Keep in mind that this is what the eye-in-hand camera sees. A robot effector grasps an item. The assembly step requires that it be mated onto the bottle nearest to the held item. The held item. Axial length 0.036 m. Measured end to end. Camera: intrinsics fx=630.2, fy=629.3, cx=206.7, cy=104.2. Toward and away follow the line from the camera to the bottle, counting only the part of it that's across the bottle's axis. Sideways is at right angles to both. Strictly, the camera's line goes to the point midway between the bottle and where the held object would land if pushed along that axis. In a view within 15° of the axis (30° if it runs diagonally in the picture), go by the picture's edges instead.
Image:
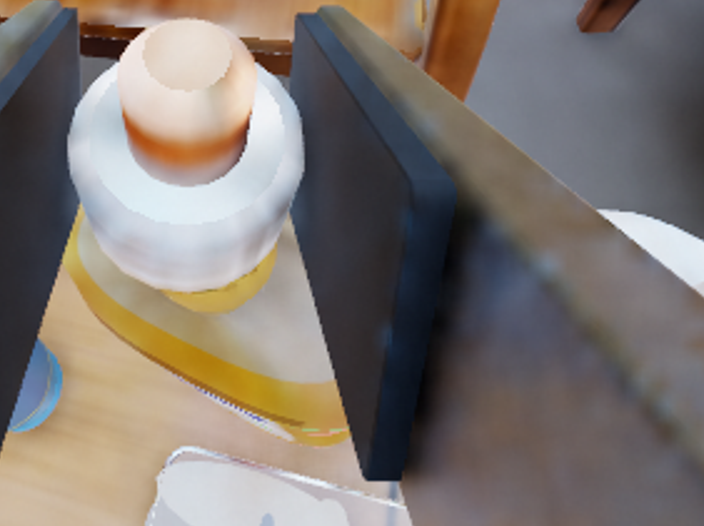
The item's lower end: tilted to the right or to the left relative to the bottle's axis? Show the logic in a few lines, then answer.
Lower end at (187, 190)
30 mm back along its center line: (187, 85)
If it were straight, that would be at (139, 91)
The difference has a component of 45.3 px to the right
At about 8.88 px/mm, that's 45.3 / 8.88 = 5.1 mm
Its back end leans asin(5.1 / 30) = 10° that way, so its lower end points to the left
=> Left

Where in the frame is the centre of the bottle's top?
(199, 220)

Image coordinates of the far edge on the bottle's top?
(171, 162)

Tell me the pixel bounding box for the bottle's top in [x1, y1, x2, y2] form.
[130, 155, 271, 293]

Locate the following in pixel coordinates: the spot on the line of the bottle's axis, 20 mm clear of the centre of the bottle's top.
(177, 175)

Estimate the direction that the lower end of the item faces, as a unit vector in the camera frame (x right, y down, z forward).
[-0.03, 0.51, 0.86]

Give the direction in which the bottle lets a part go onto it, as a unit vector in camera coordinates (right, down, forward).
[0.15, 0.49, 0.86]

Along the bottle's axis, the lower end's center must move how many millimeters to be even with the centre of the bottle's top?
14.6 mm

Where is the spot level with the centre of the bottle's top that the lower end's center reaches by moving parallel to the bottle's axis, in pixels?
(202, 221)
